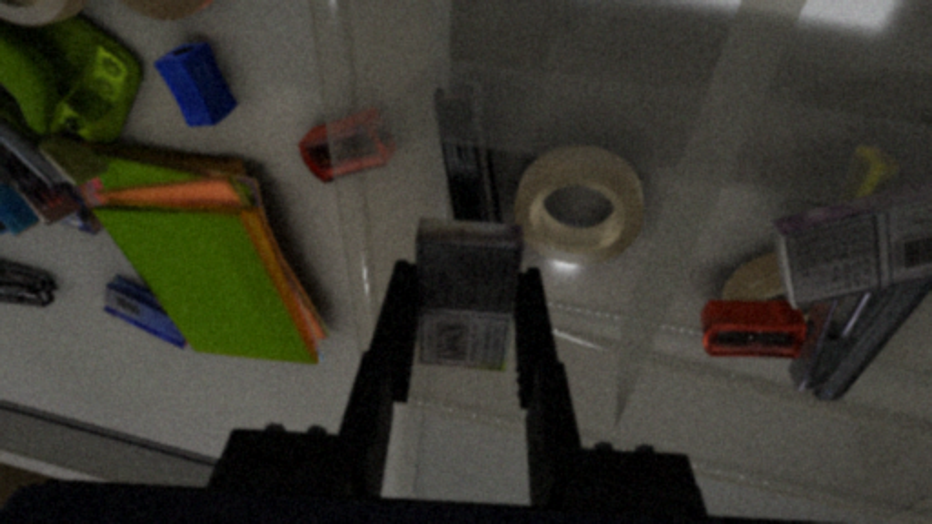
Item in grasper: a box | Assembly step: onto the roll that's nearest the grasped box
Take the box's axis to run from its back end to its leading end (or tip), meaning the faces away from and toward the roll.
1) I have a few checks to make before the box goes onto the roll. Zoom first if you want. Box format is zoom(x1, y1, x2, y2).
zoom(240, 0, 750, 510)
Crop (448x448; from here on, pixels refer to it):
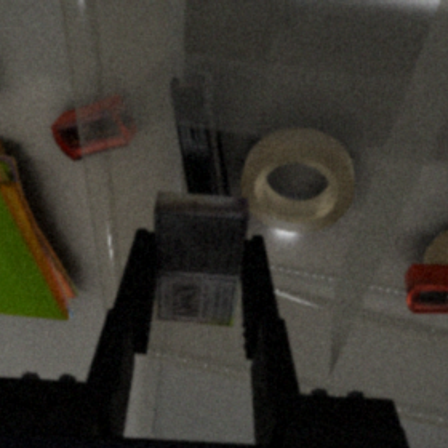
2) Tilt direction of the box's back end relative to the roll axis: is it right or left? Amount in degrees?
9° right
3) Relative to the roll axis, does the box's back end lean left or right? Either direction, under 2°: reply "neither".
Right
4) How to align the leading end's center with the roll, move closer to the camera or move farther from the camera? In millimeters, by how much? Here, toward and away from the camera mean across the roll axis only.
2 mm farther
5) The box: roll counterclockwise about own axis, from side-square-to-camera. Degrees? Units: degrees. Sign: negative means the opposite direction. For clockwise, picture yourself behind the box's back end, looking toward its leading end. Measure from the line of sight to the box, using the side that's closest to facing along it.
+1
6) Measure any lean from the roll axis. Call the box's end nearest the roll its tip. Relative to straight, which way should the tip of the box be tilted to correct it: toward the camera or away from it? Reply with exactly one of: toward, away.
toward
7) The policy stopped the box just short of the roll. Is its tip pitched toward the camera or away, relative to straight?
Its tip is pitched away from the camera.
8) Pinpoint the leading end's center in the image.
(199, 253)
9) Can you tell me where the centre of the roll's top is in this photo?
(295, 192)
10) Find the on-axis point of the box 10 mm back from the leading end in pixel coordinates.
(197, 274)
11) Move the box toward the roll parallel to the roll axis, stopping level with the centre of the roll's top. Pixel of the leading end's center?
(224, 174)
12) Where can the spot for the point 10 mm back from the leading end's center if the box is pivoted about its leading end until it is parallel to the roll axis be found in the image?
(192, 274)
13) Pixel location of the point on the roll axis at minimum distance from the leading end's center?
(284, 276)
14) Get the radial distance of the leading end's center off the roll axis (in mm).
31
